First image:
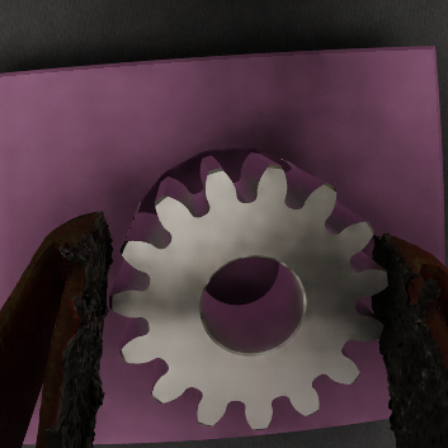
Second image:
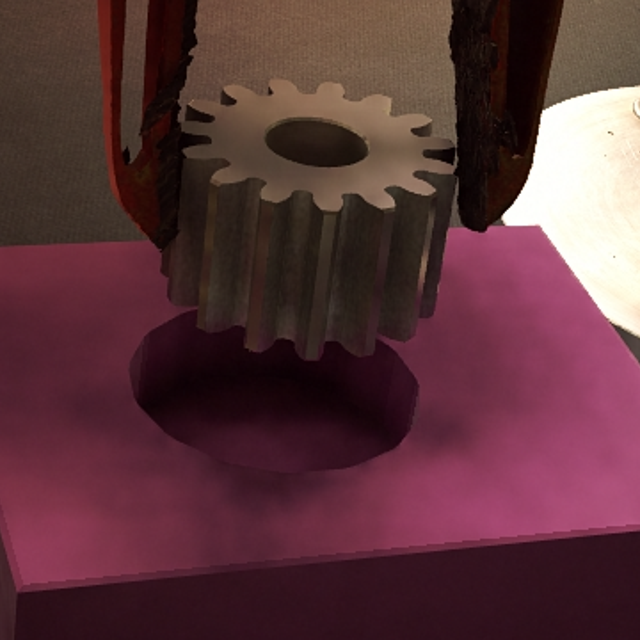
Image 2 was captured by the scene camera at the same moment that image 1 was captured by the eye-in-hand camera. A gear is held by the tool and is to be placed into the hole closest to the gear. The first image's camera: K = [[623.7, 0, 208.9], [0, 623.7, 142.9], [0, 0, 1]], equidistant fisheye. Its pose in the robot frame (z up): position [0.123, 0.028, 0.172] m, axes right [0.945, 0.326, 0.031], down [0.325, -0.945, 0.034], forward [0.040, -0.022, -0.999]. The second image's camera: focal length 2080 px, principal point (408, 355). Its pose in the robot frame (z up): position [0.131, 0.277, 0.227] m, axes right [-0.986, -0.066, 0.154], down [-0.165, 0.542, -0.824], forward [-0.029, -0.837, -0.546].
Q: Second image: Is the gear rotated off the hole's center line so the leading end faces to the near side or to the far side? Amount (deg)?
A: near side, 1°
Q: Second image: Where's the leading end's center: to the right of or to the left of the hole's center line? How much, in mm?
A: right, 1.3 mm
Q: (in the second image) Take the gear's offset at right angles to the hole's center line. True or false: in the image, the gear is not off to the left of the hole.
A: True
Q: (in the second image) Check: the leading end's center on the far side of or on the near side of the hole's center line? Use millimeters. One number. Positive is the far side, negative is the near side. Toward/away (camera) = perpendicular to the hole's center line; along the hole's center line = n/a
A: -1.9
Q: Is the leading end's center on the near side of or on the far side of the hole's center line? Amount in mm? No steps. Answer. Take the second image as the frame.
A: near side, 1.9 mm
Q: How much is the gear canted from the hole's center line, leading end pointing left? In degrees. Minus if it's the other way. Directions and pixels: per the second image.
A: -1
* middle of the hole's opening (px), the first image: (234, 255)
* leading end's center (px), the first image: (238, 265)
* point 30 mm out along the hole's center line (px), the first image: (246, 291)
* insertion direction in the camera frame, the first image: [-0.03, -0.03, 1.00]
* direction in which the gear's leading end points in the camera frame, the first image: [-0.05, -0.05, 1.00]
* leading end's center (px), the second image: (299, 285)
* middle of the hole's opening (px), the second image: (276, 382)
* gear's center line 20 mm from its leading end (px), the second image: (313, 170)
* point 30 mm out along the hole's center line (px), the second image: (299, 220)
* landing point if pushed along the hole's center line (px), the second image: (283, 390)
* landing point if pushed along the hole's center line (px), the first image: (231, 245)
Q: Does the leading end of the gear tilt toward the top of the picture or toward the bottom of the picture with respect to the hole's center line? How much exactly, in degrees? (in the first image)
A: up, 1°
